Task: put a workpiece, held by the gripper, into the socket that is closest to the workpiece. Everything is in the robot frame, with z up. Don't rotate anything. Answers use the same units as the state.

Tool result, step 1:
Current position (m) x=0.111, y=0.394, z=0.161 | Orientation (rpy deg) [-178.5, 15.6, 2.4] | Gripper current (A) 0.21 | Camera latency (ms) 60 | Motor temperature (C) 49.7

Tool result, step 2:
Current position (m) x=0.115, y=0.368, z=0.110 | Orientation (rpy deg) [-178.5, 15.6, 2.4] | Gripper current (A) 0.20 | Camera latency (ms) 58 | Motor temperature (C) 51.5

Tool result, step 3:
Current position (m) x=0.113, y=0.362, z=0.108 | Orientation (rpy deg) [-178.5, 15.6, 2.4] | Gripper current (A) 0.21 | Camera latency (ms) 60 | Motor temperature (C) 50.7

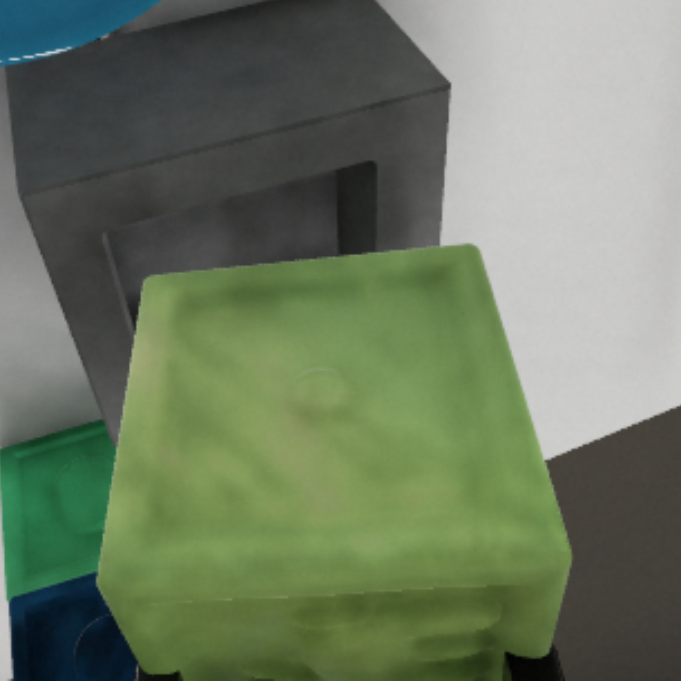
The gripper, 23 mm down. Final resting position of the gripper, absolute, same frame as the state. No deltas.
x=0.113, y=0.362, z=0.085
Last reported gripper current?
0.21 A
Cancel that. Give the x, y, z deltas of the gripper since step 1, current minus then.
x=0.002, y=-0.032, z=-0.053
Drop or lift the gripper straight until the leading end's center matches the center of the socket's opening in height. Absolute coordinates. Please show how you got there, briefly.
Now at x=0.113, y=0.362, z=0.108
Move by x=0.000, y=0.000, z=-0.031
x: 0.113 + 0.000 = 0.113
y: 0.362 + 0.000 = 0.362
z: 0.108 - 0.031 = 0.077
Answer: x=0.113, y=0.362, z=0.077
